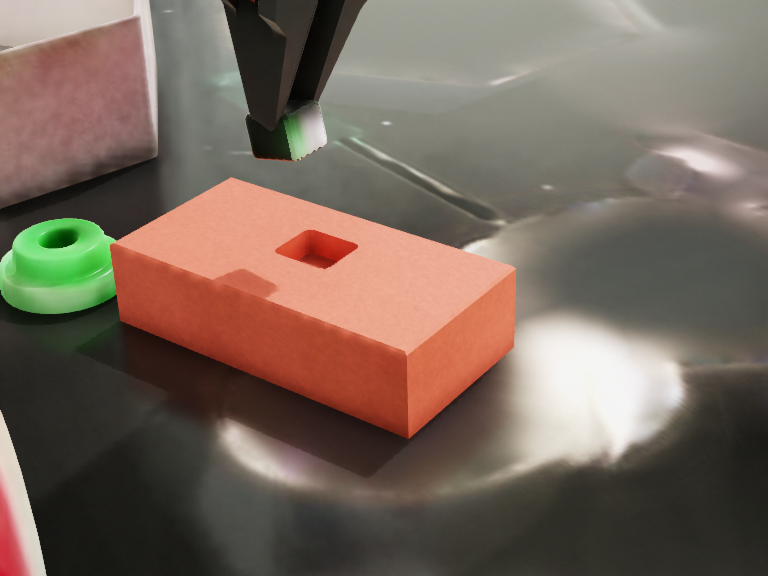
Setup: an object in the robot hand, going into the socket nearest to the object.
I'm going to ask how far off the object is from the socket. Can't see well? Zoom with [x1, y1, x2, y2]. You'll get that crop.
[190, 70, 470, 350]
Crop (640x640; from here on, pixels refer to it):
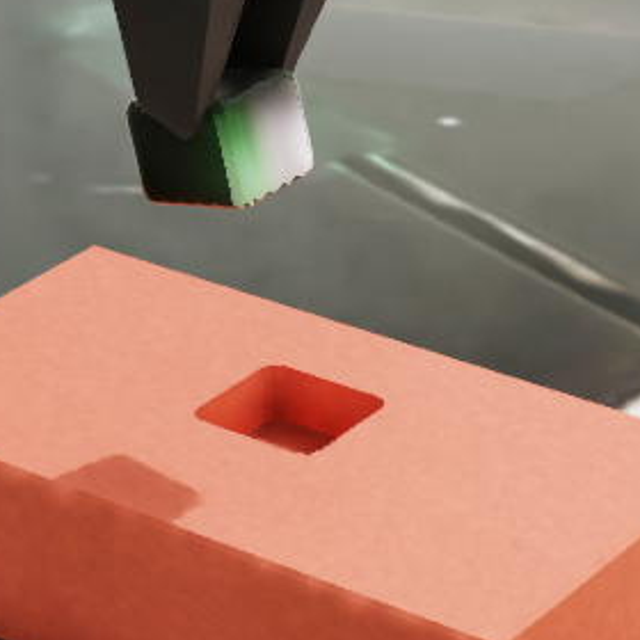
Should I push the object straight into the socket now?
Not yet. Swing the object's upper end 8° right and 8° toward the camera, pivoting on its lower end. Move the object 4.4 mm right and 1.2 mm away from the camera. Then push it straight in.
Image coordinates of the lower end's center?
(231, 189)
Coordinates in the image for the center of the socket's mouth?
(289, 408)
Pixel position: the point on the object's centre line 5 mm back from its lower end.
(220, 141)
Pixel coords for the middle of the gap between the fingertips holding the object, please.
(194, 123)
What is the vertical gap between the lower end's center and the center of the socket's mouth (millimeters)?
25.5 mm
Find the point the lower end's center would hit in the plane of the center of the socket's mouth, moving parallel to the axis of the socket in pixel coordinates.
(246, 416)
